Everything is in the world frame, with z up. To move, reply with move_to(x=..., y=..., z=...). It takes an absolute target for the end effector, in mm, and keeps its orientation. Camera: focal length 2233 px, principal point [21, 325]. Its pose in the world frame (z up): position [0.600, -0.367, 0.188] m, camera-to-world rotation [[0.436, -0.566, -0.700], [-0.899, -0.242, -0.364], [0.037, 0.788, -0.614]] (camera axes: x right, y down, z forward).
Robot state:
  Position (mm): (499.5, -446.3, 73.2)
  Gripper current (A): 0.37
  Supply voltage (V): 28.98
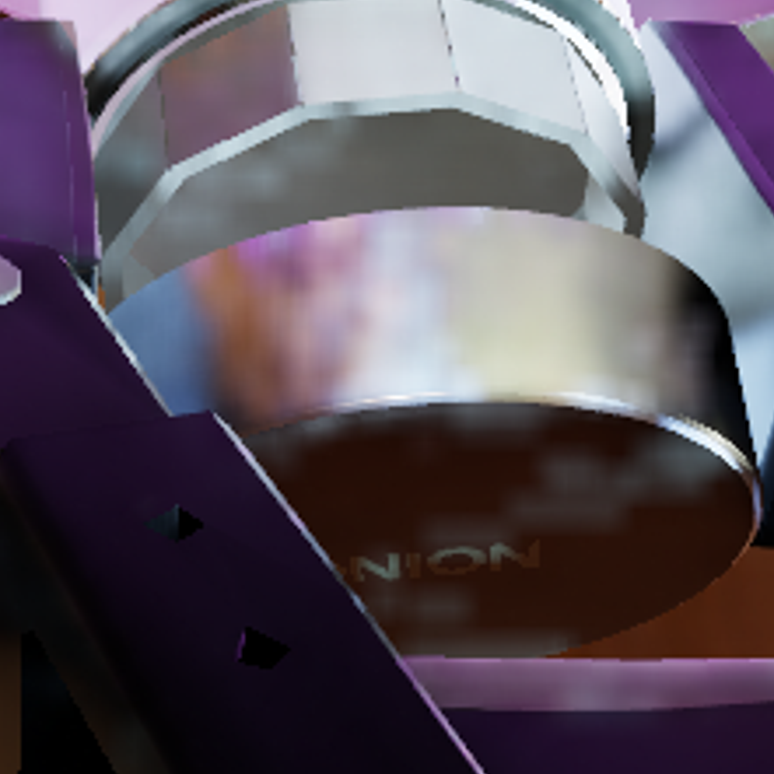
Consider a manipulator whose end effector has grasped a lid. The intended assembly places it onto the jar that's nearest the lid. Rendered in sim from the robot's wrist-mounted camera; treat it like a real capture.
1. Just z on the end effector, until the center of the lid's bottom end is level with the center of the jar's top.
move_to(x=499.5, y=-446.3, z=64.1)
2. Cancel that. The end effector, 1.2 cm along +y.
move_to(x=499.5, y=-434.3, z=73.2)
